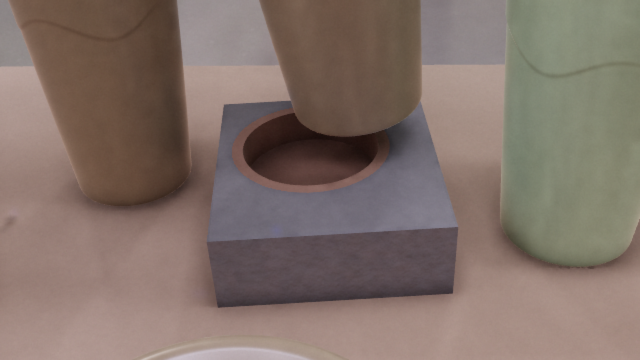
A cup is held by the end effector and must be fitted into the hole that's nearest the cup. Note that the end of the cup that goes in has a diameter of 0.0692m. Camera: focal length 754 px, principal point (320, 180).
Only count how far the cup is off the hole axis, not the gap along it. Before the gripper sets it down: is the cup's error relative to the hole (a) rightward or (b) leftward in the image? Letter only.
a
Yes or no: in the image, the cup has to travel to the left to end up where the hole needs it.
Yes
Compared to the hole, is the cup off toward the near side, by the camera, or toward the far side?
Toward the far side, 10.0 mm.
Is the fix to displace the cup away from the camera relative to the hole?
No
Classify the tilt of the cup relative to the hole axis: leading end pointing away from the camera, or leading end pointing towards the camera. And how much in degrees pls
2° away
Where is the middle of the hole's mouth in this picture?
(310, 145)
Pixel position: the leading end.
(357, 100)
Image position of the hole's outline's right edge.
(378, 142)
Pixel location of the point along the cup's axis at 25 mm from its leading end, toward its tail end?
(350, 58)
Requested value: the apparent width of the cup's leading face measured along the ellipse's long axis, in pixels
128
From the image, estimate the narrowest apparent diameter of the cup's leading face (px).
68
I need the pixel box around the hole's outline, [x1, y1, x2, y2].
[242, 111, 378, 185]
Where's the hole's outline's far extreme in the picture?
(310, 111)
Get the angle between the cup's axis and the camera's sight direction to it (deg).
58
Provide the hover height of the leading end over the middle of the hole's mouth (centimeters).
1.99
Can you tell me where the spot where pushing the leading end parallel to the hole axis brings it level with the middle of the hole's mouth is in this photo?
(358, 133)
